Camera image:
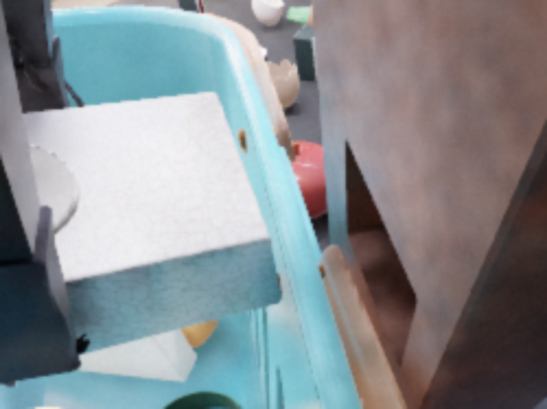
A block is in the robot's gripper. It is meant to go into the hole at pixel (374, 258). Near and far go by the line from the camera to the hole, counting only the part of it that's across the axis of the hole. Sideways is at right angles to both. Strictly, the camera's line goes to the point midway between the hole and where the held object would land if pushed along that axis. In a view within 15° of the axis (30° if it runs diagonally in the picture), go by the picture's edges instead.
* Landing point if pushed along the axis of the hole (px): [338, 189]
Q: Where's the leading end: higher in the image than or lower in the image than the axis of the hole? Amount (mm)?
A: 13.0 mm higher
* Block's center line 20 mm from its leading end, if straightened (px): [142, 224]
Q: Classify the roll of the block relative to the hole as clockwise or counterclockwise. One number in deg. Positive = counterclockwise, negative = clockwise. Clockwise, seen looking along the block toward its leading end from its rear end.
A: -7
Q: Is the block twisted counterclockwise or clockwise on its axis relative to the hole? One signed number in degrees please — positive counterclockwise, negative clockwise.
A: -7
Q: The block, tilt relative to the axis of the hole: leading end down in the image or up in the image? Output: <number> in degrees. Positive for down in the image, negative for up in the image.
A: -1
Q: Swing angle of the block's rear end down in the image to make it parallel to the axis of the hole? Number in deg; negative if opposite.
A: -1
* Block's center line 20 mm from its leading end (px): [141, 225]
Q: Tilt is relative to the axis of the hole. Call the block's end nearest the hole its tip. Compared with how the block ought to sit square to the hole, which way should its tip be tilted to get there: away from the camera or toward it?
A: Toward it
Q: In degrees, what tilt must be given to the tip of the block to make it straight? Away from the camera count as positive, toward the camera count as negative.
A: -4°
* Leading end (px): [252, 204]
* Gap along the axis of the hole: 17.4 mm
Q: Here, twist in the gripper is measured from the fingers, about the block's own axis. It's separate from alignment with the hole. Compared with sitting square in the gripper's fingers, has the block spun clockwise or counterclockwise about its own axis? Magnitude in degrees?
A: 17 degrees clockwise
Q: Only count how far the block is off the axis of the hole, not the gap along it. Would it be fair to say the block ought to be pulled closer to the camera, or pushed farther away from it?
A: pulled
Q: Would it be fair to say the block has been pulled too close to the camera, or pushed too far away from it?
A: pushed
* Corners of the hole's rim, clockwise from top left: [344, 135], [417, 299], [400, 369], [346, 233]
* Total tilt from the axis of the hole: 5 degrees
